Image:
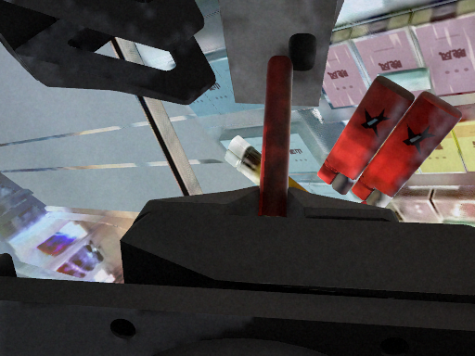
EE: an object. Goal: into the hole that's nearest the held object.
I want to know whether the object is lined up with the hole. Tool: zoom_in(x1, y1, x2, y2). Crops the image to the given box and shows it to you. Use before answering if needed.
zoom_in(120, 0, 390, 270)
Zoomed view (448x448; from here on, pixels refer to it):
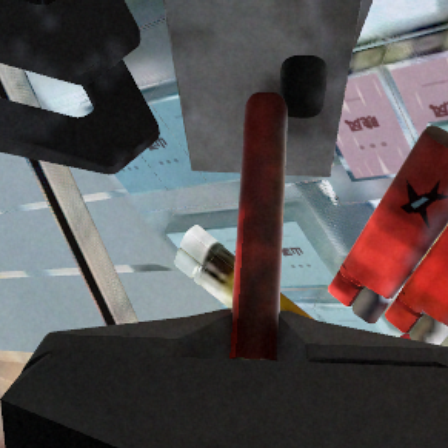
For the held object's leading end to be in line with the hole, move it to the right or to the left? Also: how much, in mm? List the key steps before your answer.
Leading end at [266, 117], hole at [302, 88]
Gap along the axis ≈ 4.4 mm
Pushed straight in, it lands at [267, 102]
Its miss has a component of 34.0 px to the left
Scale that way ≈ 4.12 px/mm
Offset = 34.0 / 4.12 = 8.3 mm
Answer: Right, 8.3 mm
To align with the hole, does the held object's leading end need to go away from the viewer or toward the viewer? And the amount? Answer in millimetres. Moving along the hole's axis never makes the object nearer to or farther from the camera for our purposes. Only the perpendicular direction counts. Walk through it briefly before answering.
Leading end at [266, 117], hole at [302, 88]
Gap along the axis ≈ 4.4 mm
Pushed straight in, it lands at [267, 102]
Its miss has a component of 15.2 px away from the viewer
Scale that way ≈ 2.52 px/mm
Offset = 15.2 / 2.52 = 6.0 mm
Answer: Toward, 6.0 mm
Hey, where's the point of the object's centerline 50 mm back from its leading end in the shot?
[256, 308]
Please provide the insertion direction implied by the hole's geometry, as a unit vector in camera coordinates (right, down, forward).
[0.10, -0.93, 0.35]
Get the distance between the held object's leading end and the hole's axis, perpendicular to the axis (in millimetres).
10.2 mm
